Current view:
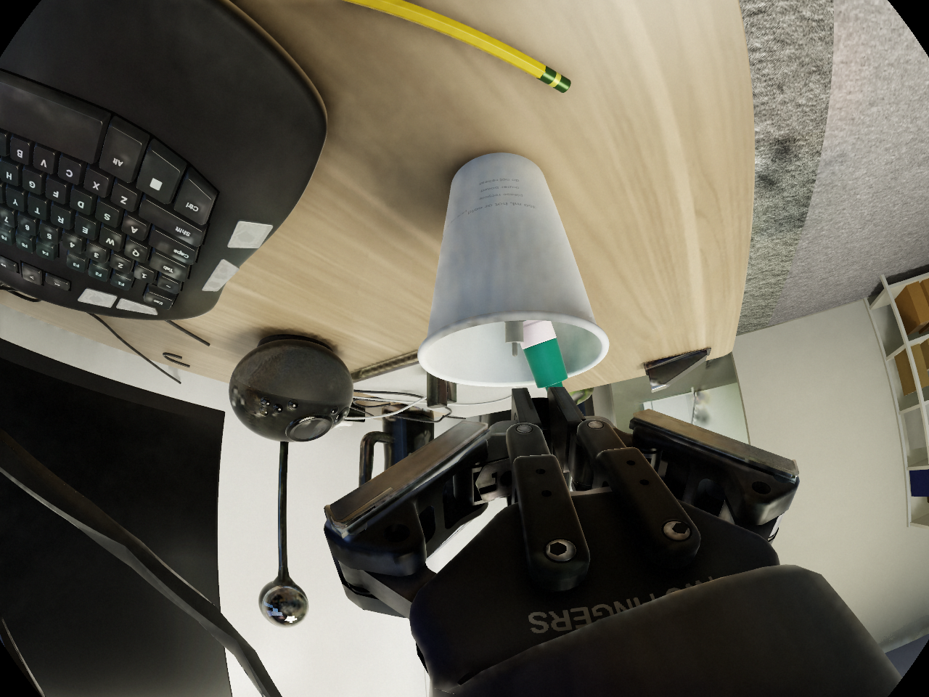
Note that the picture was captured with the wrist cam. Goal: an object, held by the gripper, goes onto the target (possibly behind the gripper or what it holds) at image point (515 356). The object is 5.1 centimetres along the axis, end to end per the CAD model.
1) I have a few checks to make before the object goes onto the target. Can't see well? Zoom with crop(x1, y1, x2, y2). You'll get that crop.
crop(490, 340, 590, 440)
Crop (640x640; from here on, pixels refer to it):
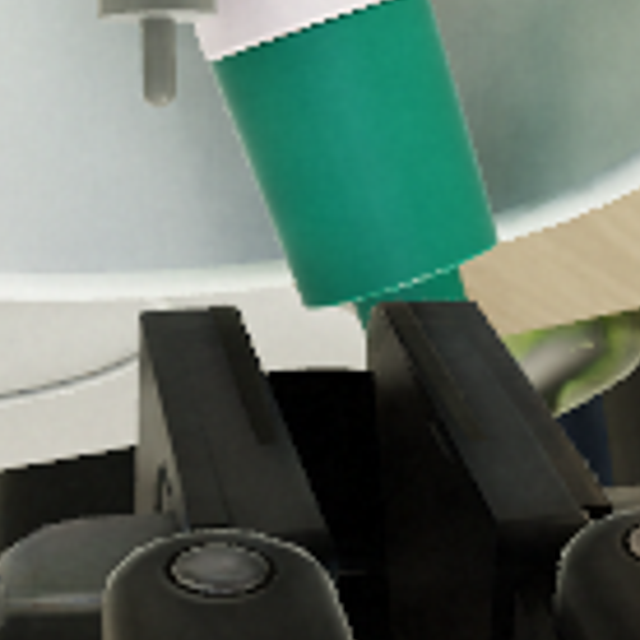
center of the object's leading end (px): [296, 386]
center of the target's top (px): [161, 104]
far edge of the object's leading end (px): [295, 402]
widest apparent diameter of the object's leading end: 174 px
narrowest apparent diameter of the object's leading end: 35 px
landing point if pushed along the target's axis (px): [267, 80]
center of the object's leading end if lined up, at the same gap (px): [184, 406]
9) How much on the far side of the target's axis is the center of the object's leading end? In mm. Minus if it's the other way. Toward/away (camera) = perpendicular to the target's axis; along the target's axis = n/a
-3.2
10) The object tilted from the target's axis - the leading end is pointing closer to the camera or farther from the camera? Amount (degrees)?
closer, 2 deg
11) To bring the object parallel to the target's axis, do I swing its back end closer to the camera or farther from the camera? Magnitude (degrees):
closer, 2 deg
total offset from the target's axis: 8.6 mm
